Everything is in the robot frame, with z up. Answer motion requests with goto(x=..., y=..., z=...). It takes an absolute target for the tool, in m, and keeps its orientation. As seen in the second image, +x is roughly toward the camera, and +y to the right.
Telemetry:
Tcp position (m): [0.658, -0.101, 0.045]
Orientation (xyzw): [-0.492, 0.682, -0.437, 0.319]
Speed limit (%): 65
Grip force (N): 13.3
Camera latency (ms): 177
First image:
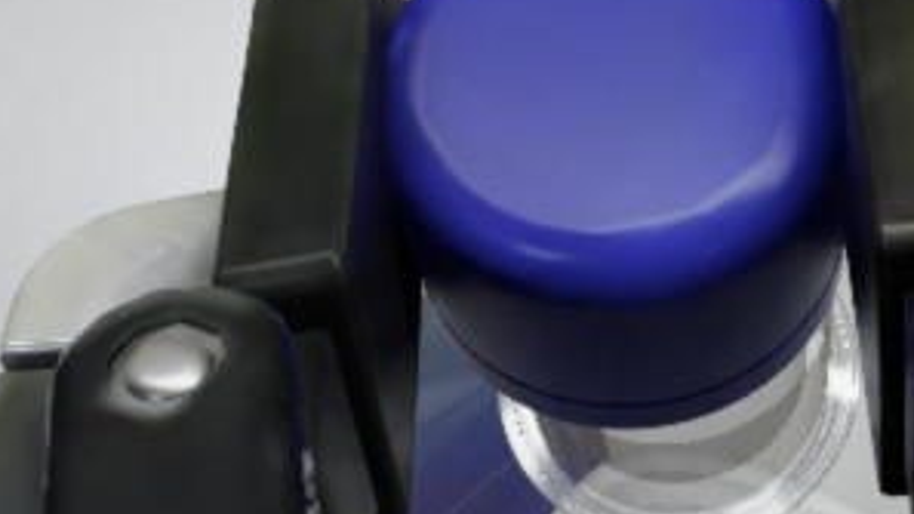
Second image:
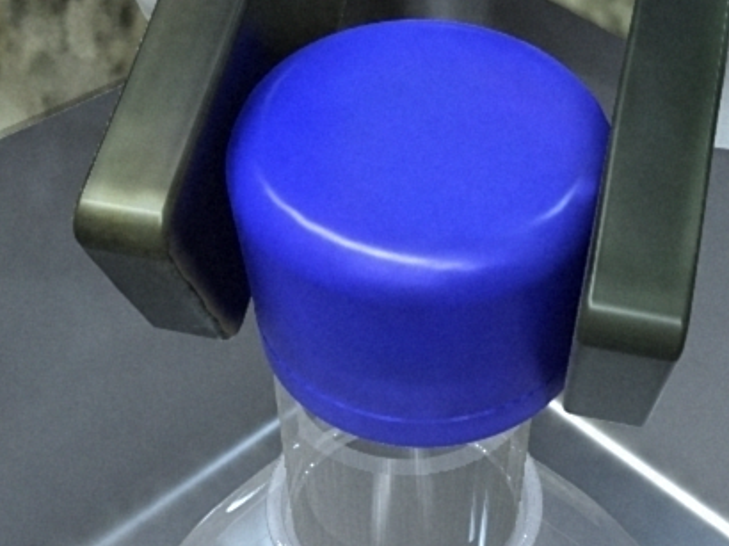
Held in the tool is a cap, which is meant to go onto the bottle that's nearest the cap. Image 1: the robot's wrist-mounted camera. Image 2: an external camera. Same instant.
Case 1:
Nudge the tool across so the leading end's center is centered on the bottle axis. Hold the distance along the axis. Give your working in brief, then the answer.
Now at [0.658, -0.101, 0.045]
Move by [-0.001, -0.002, 0.000]
x: 0.658 - 0.001 = 0.657
y: -0.101 - 0.002 = -0.103
z: 0.045 + 0.000 = 0.045
Answer: goto(x=0.657, y=-0.103, z=0.045)
